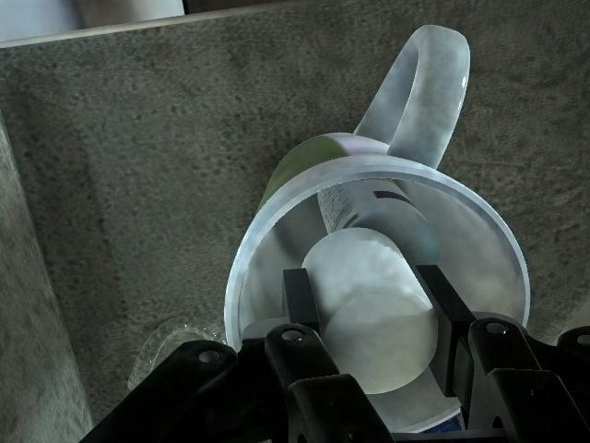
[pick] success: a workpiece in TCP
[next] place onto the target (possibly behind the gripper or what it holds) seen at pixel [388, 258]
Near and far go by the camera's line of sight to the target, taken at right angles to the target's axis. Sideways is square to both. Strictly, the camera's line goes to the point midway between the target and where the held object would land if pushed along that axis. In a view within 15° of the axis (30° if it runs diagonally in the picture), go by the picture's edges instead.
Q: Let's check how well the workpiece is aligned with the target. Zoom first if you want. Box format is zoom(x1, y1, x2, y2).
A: zoom(200, 130, 500, 430)
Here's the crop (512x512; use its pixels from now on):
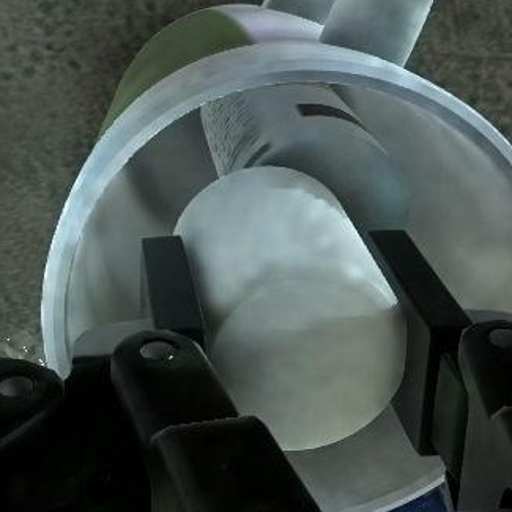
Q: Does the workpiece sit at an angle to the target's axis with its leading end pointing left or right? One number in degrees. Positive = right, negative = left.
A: -1
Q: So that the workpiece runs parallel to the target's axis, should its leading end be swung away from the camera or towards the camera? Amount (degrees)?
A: away, 1°
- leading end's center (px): [260, 250]
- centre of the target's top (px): [322, 219]
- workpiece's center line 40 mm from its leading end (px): [302, 363]
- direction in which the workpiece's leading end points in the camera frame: [-0.06, -0.33, 0.94]
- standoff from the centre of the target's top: 4.8 mm
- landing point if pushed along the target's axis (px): [257, 240]
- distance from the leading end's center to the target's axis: 13.3 mm
